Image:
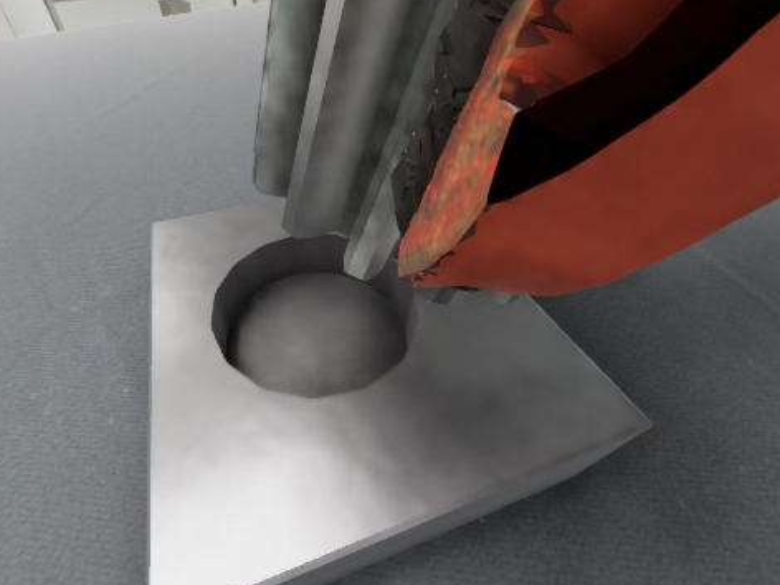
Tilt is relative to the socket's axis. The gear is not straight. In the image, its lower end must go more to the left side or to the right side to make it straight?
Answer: right
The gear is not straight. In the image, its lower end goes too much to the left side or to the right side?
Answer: left
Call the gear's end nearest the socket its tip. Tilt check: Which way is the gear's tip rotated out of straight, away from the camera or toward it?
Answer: The tip is rotated 2° toward the camera.
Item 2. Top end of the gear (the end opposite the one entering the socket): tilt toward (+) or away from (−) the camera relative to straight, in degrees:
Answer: -2°
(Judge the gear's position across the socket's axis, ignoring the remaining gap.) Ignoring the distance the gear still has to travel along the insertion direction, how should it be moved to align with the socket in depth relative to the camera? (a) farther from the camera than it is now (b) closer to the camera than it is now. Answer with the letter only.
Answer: a
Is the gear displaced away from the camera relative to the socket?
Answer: No
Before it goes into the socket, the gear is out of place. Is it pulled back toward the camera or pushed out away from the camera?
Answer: Pulled back
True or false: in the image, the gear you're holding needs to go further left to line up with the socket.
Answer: True
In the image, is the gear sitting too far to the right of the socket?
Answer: Yes
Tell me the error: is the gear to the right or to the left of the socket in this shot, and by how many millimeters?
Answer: To the right, 14.2 millimeters
